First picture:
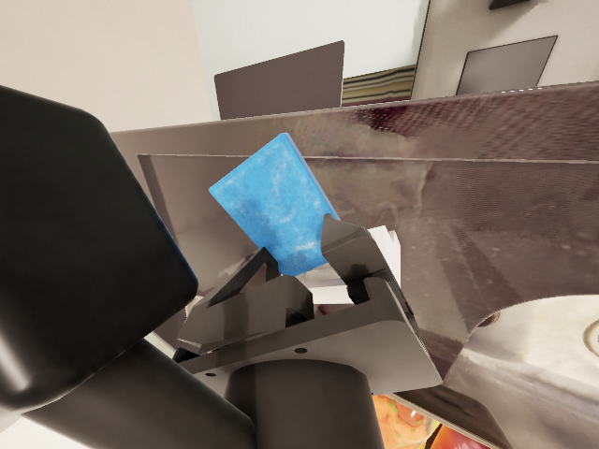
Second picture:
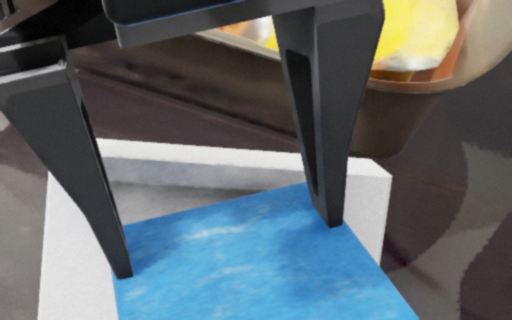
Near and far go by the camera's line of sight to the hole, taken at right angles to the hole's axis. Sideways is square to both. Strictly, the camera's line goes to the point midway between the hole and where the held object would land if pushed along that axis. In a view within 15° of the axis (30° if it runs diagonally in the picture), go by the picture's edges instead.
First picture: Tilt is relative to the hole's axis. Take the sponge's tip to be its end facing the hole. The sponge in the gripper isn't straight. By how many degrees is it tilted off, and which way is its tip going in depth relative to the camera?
4°, tip toward the camera
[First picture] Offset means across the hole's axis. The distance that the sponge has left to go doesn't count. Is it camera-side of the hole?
Yes.
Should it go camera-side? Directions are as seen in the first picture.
No.
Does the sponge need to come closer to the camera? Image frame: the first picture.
No.
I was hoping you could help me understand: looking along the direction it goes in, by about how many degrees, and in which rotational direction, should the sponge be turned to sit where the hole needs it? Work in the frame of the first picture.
18° clockwise
